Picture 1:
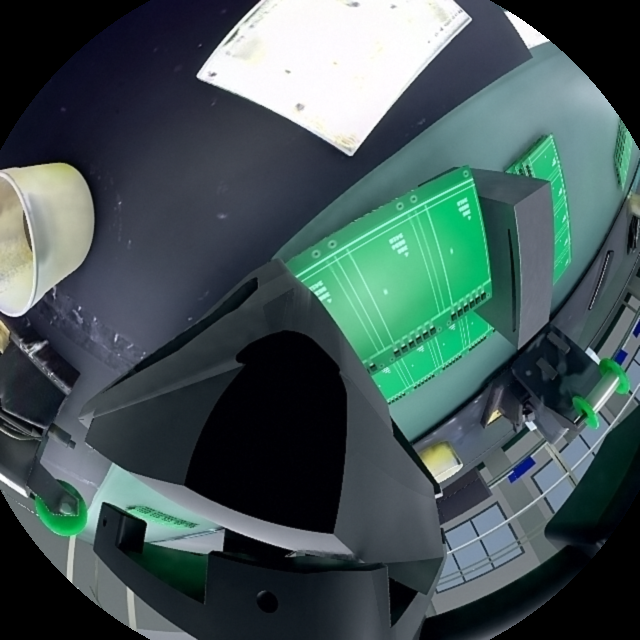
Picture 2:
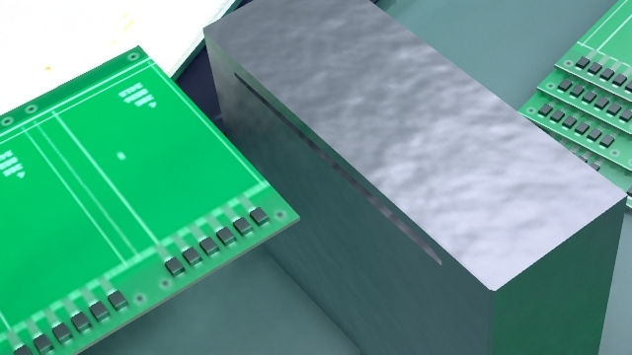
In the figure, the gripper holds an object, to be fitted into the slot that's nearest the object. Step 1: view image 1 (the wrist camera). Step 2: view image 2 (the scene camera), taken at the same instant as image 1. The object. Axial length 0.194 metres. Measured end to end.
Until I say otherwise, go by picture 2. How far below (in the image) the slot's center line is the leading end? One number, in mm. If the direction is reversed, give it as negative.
-22.6

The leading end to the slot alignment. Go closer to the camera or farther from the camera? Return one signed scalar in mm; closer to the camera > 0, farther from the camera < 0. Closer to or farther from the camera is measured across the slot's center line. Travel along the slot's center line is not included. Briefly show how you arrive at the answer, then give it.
Picture 2: leading end at [212, 124], slot at [329, 160]
Picture 1: leading end at [485, 239], slot at [513, 288]
Let g be the gap along the axis, d the offset away from picture 2's camera, and s the offset downward in picture 2
s ≈ -22.6 mm
In picture 2 it looks 20.6 mm out along the axis: 0.93 g + 0.36 d + 0.02 s = 20.6
In picture 1 it looks -28.7 mm across the axis (down is positive): -1.0 d - 0.06 s = -28.7
Solving: g = 11.0 mm, d = 30.1 mm
Final answer: 30.1

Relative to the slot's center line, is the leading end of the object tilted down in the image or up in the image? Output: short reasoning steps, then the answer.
Leading end at [212, 124]
50 mm back along its center line: [40, 219]
If it were straight, that would be at [43, 224]
The difference has a component of 5.5 px up in the image
At about 4.09 px/mm, that's 5.5 / 4.09 = 1.3 mm
Its tail end leans asin(1.3 / 50) = 1° that way, so its leading end points down in the image
Final answer: down

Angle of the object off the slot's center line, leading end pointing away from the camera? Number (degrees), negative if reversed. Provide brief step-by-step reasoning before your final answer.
If it were straight, the object would be seen about 73° from end-on
It's seen about 74° from end-on
Its tail end leans 74 - 73 = 1° farther from the camera, so its leading end points closer to the camera
Final answer: -1
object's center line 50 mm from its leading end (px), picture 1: [411, 285]
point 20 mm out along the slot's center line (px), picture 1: [492, 305]
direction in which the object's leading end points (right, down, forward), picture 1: [0.85, -0.51, -0.10]
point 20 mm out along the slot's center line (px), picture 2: [261, 203]
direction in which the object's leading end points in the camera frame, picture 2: [0.81, -0.48, 0.32]
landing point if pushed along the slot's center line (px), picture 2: [247, 104]
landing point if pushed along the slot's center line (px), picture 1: [497, 230]

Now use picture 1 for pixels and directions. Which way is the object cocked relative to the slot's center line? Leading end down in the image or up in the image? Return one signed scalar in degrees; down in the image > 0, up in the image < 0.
1
